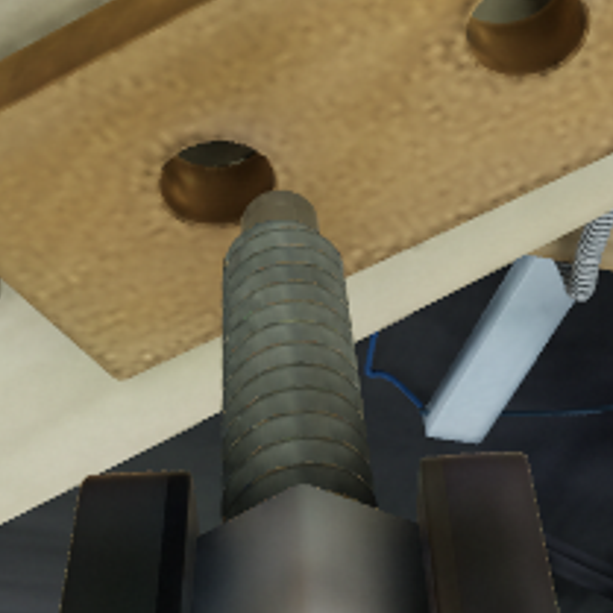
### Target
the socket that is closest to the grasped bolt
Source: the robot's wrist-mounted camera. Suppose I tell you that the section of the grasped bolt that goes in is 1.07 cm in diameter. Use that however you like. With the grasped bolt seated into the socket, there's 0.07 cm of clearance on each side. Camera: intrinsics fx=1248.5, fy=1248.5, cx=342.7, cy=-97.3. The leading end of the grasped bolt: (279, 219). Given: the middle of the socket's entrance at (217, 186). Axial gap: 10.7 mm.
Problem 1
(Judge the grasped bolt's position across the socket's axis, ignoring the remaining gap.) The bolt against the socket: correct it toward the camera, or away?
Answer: away

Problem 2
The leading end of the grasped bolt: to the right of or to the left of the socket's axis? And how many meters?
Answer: Right, 0.0060 m

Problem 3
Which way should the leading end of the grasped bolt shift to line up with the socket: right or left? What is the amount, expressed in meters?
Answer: Left, 0.0060 m

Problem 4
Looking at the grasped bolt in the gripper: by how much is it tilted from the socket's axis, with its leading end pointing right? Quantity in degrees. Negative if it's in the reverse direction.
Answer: 1

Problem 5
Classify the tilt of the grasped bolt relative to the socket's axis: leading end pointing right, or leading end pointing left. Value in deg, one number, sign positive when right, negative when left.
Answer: 1

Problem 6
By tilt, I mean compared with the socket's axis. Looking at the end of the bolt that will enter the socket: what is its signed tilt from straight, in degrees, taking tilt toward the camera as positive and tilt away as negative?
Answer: -11°

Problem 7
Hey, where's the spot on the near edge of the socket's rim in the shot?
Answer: (214, 142)

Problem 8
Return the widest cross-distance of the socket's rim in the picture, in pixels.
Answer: 116 px

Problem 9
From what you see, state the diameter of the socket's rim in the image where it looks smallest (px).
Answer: 83 px

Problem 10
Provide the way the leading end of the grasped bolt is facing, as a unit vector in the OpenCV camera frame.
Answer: [-0.09, -0.36, 0.93]

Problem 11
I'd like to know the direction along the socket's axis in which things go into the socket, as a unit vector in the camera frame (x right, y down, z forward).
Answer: [-0.10, -0.53, 0.84]

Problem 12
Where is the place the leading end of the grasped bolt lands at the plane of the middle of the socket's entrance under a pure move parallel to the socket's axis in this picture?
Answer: (273, 141)
